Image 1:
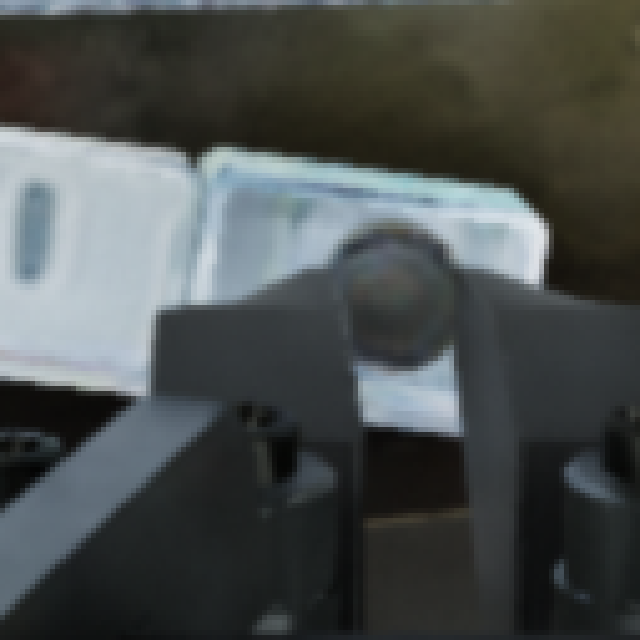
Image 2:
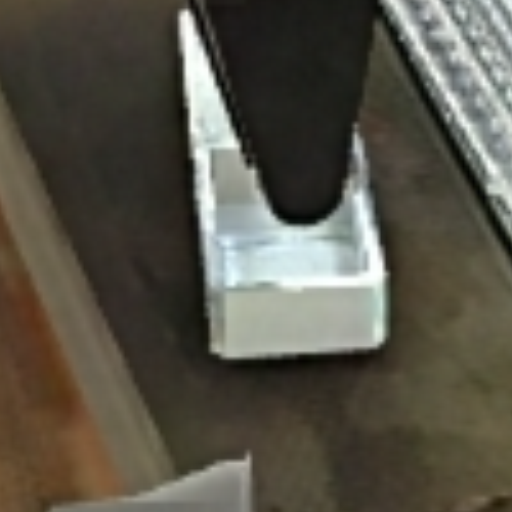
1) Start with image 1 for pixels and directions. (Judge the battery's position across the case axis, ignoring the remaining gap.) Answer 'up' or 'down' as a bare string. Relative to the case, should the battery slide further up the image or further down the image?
down
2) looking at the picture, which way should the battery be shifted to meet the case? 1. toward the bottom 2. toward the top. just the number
1
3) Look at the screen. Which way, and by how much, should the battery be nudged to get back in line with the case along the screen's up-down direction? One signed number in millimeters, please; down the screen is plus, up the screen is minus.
+2 mm
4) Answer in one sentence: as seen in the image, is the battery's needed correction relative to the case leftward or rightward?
Its needed correction is leftward.
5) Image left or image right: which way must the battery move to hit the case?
Image left
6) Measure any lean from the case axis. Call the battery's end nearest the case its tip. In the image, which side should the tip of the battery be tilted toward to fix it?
Left
